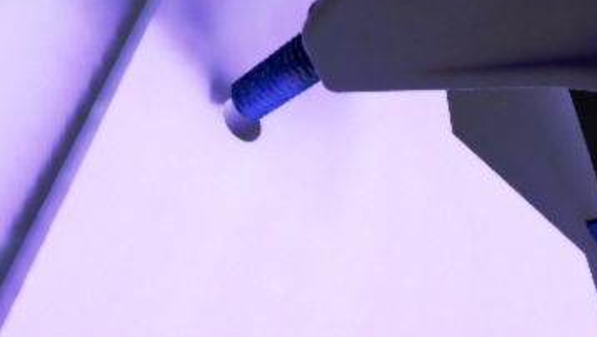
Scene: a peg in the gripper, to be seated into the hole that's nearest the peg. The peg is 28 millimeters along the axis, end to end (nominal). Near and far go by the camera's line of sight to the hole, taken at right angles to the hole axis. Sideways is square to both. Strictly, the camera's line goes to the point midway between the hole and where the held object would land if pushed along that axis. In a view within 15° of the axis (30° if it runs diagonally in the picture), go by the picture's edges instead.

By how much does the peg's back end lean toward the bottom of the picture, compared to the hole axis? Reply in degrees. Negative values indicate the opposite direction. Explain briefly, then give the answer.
Leading end at (246, 101)
10 mm back along its center line: (286, 73)
If it were straight, that would be at (285, 72)
The difference has a component of 1.7 px toward the bottom of the picture
At about 6.25 px/mm, that's 1.7 / 6.25 = 0.3 mm
Its back end leans asin(0.3 / 10) = 2° that way, so its leading end points toward the top of the picture
Answer: 2
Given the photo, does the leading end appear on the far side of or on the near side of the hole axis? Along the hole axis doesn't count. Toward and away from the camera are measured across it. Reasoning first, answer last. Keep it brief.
Leading end at (246, 101), hole at (242, 119)
Gap along the axis ≈ 5.2 mm
Pushed straight in, it lands at (228, 114)
Its miss has a component of 8.3 px to the near side
Scale that way ≈ 3.57 px/mm
Offset = 8.3 / 3.57 = 2.3 mm
Answer: near side
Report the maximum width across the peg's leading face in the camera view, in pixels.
45 px
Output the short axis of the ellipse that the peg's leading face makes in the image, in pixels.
27 px
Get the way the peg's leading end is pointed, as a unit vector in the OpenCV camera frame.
[-0.68, 0.37, 0.63]
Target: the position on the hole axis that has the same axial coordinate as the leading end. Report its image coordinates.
(260, 106)
